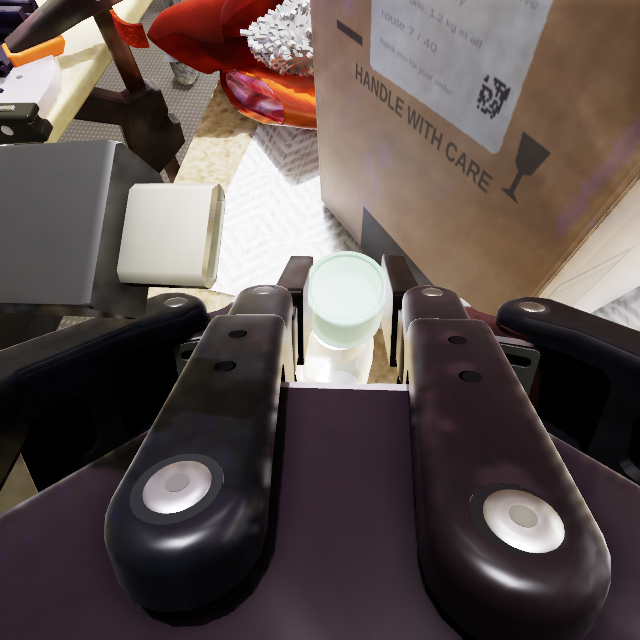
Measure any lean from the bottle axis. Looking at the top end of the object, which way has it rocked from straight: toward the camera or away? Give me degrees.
Toward the camera, 4°
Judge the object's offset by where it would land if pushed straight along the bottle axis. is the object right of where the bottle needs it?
yes
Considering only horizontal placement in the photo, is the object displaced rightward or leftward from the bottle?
It's displaced rightward.
